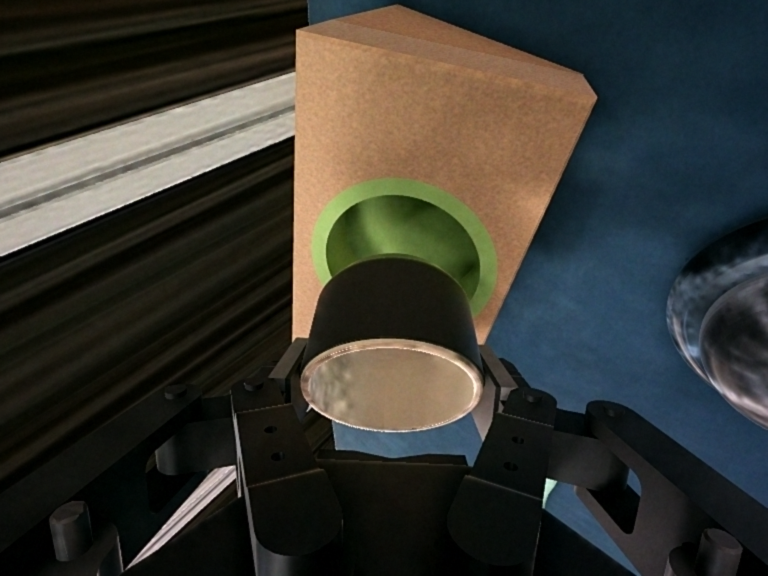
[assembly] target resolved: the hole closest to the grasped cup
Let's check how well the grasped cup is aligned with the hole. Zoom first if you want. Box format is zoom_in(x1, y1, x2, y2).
zoom_in(240, 100, 620, 480)
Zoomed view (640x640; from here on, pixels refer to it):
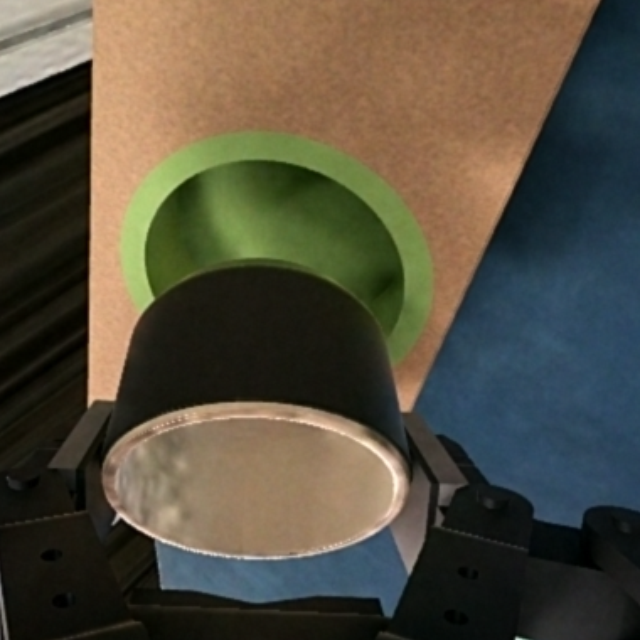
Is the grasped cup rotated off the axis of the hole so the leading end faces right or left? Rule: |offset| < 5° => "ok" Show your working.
Leading end at (258, 332)
30 mm back along its center line: (255, 444)
If it were straight, that would be at (224, 425)
The difference has a component of 36.0 px right
At about 5.01 px/mm, that's 36.0 / 5.01 = 7.2 mm
Its rear end leans asin(7.2 / 30) = 14° that way, so its leading end points left
So: Left
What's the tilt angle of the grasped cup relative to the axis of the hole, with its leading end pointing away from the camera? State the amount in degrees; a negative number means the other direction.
-7
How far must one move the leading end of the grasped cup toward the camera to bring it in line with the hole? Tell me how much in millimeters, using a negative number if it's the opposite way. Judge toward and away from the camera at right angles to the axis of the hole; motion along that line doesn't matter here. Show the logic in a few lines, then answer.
Leading end at (258, 332), hole at (269, 282)
Gap along the axis ≈ 7.5 mm
Pushed straight in, it lands at (265, 312)
Its miss has a component of 29.4 px away from the camera
Scale that way ≈ 3.36 px/mm
Offset = 29.4 / 3.36 = 8.8 mm
So: 8.8
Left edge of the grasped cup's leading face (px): (153, 313)
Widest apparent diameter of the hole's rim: 266 px
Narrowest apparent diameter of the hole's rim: 214 px
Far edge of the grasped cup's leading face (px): (233, 391)
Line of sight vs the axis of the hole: 37°
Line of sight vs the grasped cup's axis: 49°
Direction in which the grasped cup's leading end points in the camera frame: [0.03, -0.74, 0.67]
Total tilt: 15°
